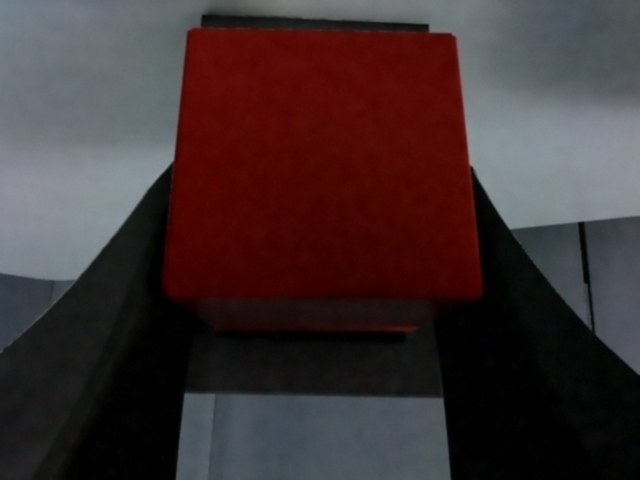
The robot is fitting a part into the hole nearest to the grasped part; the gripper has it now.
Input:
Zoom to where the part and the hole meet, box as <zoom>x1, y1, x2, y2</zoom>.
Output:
<zoom>120, 60, 490, 430</zoom>
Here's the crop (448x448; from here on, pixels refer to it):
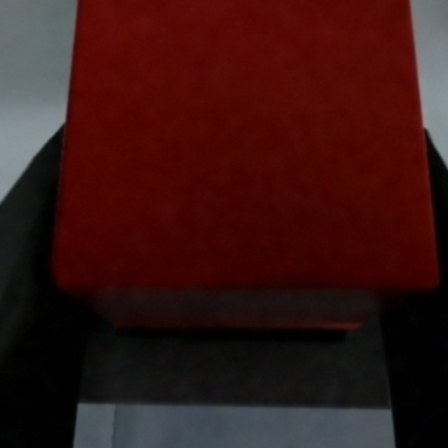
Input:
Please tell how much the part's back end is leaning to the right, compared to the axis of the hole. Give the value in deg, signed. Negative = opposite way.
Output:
0
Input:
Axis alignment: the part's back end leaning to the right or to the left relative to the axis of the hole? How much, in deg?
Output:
0°
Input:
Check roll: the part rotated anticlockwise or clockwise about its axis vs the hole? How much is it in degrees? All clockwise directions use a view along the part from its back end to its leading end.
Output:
Anticlockwise, 1°
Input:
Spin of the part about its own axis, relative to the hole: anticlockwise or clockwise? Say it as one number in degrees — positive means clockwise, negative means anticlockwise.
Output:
-1
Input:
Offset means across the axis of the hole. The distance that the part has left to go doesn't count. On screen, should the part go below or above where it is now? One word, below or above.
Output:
below
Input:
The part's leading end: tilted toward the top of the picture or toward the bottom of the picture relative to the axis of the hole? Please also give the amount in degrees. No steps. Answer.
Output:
Down, 4°
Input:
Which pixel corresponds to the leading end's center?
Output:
(237, 214)
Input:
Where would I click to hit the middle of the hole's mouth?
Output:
(233, 226)
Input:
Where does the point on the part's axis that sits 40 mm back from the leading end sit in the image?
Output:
(242, 134)
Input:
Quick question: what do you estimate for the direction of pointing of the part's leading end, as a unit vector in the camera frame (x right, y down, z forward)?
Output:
[-0.03, 0.30, 0.95]
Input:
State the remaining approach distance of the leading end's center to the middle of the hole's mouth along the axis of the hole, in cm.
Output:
Hard to tell from nearly end-on: about 0.00 to 1.40 cm. A look from the side would settle it.
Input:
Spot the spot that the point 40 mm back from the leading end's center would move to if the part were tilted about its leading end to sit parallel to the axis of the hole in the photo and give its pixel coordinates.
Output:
(244, 150)
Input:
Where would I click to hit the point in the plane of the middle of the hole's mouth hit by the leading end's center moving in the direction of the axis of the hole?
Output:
(236, 223)
